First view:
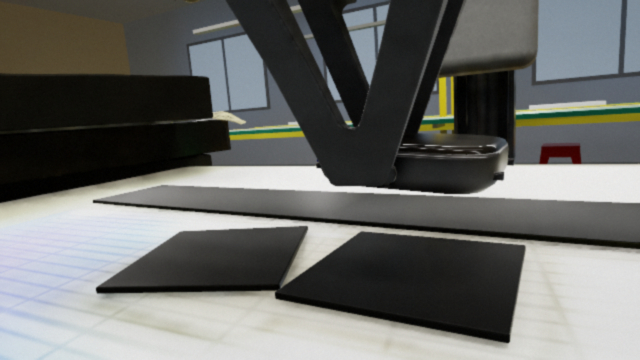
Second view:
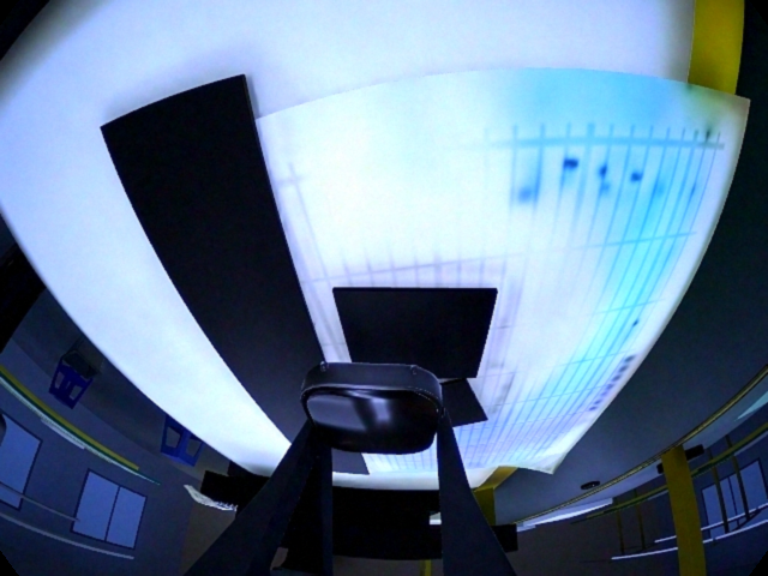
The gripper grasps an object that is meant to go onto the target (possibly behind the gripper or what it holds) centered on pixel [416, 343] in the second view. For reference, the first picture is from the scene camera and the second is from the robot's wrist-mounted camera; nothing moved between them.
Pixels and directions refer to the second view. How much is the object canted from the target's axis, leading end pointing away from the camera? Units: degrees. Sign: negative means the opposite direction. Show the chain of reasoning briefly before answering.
If it were straight, the object would be seen about 64° from end-on
It's seen about 61° from end-on
Its rear end leans 64 - 61 = 3° nearer to the camera, so its leading end points further from the camera
=> 3
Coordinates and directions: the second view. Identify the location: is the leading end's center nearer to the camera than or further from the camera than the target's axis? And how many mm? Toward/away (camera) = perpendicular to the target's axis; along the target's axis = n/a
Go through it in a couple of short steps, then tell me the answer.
The second view: leading end at [374, 398], target at [416, 343]
The first view: leading end at [412, 180], target at [411, 266]
Let g be the gap along the axis, d the offset away from the second view's camera, and s the offset to the right in the second view
s ≈ -13.7 mm
In the second view it looks 18.5 mm out along the axis: 0.81 g + 0.59 d + 0.04 s = 18.5
In the first view it looks 1.4 mm across the axis (right is positive): -0.94 d - 0.35 s = 1.4
Solving: g = 20.9 mm, d = 3.6 mm
=> Further, 3.6 mm
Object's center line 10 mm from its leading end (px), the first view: [413, 146]
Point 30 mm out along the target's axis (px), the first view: [406, 156]
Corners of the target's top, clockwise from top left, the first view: [273, 291], [361, 229], [526, 244], [511, 340]
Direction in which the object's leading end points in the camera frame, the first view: [0.03, 0.98, 0.19]
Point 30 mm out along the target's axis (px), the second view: [416, 419]
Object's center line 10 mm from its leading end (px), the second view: [372, 424]
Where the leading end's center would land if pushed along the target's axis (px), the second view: [379, 347]
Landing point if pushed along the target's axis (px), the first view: [415, 248]
